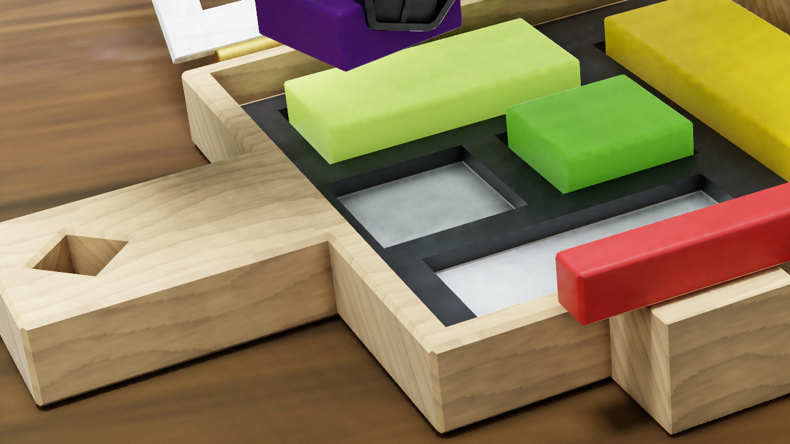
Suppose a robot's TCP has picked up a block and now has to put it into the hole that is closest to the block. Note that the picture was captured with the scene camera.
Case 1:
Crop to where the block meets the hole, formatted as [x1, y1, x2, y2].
[80, 0, 520, 440]
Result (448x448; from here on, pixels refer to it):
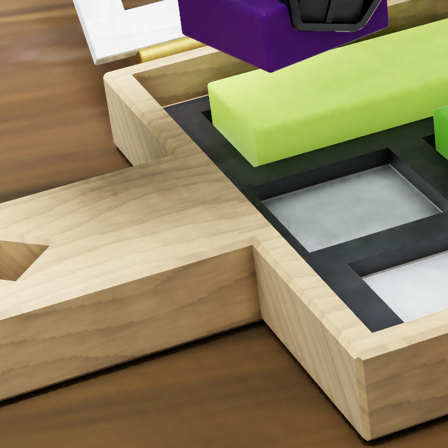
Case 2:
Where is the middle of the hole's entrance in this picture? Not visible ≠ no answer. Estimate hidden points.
(350, 197)
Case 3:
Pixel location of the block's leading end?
(285, 31)
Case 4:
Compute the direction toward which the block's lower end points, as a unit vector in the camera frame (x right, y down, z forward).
[0.09, 0.88, 0.46]
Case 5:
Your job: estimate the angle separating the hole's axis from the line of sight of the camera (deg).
62 degrees
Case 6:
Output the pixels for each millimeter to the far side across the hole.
2.5
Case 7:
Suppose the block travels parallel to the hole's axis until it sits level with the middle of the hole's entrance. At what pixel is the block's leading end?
(304, 198)
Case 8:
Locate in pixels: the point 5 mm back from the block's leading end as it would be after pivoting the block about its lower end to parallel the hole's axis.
(282, 6)
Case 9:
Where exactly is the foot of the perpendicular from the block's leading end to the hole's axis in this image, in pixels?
(332, 30)
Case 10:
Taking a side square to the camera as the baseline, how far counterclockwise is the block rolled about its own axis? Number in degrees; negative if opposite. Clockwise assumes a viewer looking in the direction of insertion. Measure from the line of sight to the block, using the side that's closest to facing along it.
35
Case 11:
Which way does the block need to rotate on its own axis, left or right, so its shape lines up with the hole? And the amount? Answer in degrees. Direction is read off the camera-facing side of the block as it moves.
left, 15 degrees
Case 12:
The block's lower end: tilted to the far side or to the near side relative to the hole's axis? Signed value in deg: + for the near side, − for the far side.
1
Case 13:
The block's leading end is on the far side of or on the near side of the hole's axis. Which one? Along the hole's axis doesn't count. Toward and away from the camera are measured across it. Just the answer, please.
far side
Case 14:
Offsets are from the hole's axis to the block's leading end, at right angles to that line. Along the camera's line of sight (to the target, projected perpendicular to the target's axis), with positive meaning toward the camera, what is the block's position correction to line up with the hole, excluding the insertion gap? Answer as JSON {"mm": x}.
{"mm": 1.7}
